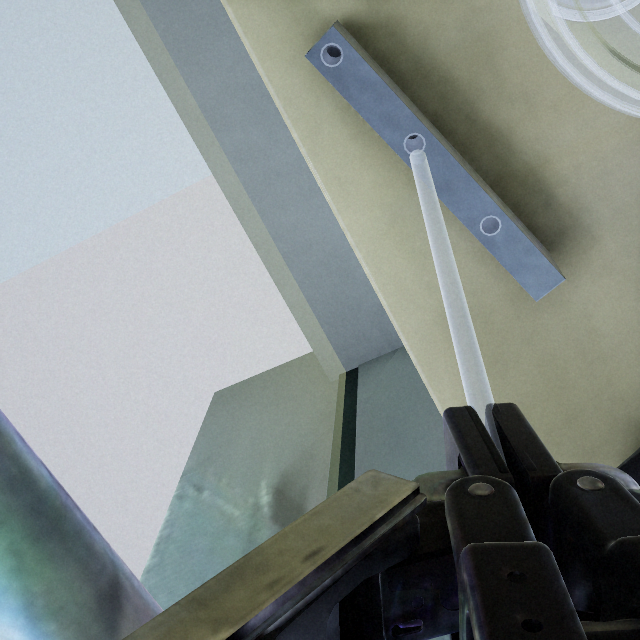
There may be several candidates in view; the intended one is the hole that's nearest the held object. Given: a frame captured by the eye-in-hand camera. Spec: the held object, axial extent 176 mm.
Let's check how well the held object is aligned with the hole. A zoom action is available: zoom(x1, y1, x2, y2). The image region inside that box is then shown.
zoom(370, 110, 470, 210)
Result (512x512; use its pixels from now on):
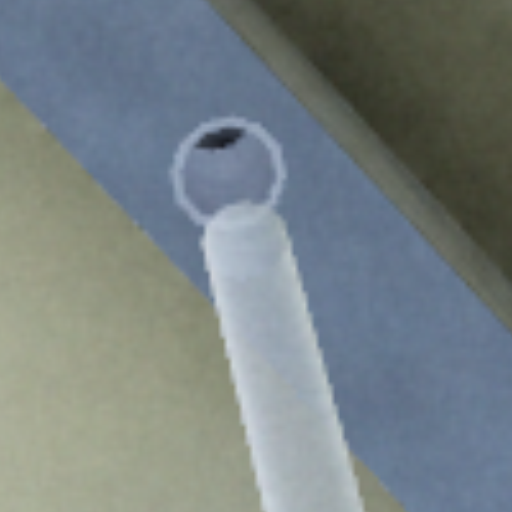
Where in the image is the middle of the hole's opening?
[228, 174]
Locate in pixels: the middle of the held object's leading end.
[244, 240]
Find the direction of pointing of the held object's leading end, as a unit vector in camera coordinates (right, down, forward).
[-0.01, -0.62, 0.79]
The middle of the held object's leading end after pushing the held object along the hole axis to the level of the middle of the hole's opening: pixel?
[240, 222]
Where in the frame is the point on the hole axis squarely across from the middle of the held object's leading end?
[232, 192]
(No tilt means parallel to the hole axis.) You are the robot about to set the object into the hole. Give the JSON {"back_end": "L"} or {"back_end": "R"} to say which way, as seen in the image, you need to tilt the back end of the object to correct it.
{"back_end": "L"}
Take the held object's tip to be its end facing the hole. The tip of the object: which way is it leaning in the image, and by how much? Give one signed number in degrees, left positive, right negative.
4°
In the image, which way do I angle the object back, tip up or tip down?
Tip down
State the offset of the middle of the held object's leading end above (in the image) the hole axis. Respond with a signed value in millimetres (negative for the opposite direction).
-3
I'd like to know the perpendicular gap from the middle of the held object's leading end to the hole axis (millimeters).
4
